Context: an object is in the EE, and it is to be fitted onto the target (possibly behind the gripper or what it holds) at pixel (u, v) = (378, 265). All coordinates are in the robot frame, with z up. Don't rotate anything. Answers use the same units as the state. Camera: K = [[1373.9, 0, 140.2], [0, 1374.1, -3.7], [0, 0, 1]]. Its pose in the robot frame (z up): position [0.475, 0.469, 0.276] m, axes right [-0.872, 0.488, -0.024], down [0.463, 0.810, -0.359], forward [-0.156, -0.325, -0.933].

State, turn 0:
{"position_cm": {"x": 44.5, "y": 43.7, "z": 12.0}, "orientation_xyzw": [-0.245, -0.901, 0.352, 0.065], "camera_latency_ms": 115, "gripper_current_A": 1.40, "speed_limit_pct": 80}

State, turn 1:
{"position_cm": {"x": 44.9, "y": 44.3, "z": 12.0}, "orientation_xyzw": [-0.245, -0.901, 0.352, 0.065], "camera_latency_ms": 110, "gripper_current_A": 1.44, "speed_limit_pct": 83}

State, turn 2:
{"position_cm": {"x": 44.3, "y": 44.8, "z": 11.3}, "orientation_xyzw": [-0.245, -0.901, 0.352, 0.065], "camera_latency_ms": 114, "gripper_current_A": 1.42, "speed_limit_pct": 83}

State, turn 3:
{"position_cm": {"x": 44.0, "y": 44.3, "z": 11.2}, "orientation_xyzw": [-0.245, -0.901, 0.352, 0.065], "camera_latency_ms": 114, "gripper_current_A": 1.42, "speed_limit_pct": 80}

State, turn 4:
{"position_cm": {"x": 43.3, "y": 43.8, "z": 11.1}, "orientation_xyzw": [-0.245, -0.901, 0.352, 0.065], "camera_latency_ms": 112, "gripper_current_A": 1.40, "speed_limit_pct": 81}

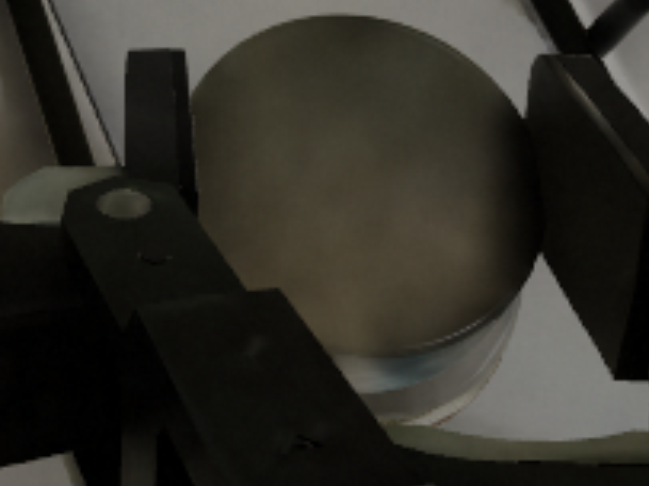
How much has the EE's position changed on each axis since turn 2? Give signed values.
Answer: {"x": -1.0, "y": -1.0, "z": -0.2}
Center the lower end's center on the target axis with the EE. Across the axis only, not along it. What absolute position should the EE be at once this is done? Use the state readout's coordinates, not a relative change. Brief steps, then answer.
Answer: Now at {"x": 43.3, "y": 43.8, "z": 11.1}
Move by {"x": -0.3, "y": 0.6, "z": 0.0}
x: 43.3 - 0.3 = 43.0
y: 43.8 + 0.6 = 44.4
z: 11.1 + 0.0 = 11.1
So: {"x": 43.0, "y": 44.4, "z": 11.1}
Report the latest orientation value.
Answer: [-0.245, -0.901, 0.352, 0.065]
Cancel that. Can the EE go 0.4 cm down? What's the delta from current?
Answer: {"x": 0.0, "y": 0.0, "z": -0.4}
